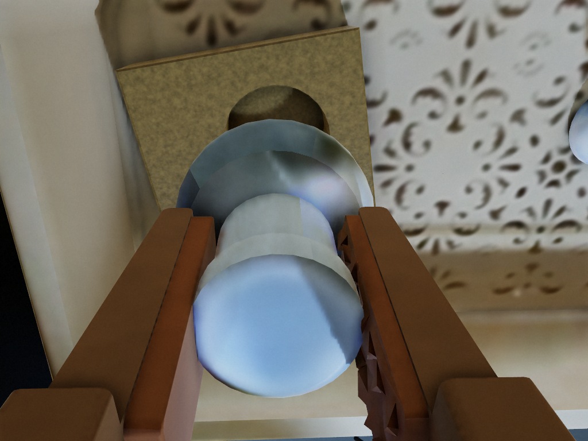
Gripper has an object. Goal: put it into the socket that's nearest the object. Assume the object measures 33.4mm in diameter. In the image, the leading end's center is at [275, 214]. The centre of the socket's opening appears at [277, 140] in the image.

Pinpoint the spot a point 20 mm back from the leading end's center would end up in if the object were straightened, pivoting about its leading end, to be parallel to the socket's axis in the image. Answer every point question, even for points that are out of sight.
[277, 273]
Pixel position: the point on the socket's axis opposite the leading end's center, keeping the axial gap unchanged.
[284, 255]
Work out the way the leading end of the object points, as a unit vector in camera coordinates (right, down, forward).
[-0.04, -0.41, 0.91]
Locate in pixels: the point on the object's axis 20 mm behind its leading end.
[276, 271]
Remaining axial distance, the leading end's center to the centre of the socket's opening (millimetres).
Unclear when looking along the axis: roughly 73 to 90 mm. A side view would settle it.
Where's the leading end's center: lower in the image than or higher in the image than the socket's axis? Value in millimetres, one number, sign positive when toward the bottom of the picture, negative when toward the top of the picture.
-8
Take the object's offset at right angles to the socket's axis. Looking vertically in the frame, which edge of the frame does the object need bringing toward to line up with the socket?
The bottom edge
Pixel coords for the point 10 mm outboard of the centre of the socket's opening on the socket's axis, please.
[277, 147]
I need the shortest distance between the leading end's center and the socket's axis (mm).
9
